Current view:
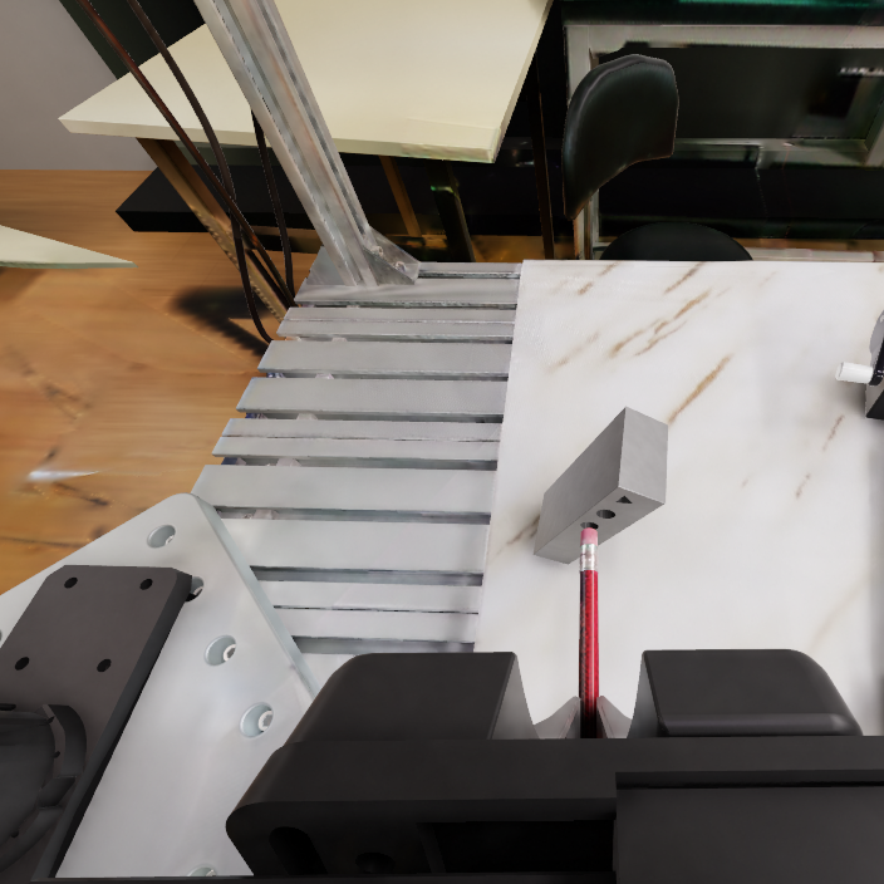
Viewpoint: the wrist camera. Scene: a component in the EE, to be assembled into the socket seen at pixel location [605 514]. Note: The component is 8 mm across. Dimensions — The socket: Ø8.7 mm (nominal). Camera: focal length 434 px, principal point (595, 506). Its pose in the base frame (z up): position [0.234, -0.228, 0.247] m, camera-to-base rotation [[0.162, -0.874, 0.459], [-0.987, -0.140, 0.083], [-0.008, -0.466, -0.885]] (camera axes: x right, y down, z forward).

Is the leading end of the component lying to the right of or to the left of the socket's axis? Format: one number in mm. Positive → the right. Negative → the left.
-6.4

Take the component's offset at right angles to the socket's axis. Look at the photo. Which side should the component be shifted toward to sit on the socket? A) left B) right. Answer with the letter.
B

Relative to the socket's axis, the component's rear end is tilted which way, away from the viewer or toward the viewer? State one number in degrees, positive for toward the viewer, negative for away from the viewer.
3

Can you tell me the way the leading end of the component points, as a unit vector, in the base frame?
[0.98, 0.17, -0.04]

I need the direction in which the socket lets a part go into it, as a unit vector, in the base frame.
[1.00, 0.06, 0.00]

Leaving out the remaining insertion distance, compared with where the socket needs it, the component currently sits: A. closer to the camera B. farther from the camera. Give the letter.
A

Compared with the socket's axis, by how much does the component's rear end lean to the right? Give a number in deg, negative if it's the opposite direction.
6

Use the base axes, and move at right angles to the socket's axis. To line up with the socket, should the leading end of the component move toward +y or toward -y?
-y

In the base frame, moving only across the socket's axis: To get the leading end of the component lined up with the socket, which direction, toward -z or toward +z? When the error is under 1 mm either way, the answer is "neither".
-z

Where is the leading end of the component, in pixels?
(589, 530)

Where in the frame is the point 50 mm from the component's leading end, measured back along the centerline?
(588, 650)

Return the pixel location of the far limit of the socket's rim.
(605, 518)

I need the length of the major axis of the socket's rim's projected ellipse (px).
20 px

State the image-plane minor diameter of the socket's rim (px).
9 px

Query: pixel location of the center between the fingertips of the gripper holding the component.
(587, 706)

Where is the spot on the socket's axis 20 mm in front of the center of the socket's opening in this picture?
(601, 555)

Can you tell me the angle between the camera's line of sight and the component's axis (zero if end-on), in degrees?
63 degrees

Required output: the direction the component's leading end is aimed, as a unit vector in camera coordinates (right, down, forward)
[-0.01, -0.86, 0.50]

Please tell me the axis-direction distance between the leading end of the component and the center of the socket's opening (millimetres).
10.8 mm

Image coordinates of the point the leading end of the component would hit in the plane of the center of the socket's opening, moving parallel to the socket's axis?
(591, 508)

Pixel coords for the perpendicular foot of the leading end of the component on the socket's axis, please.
(603, 536)
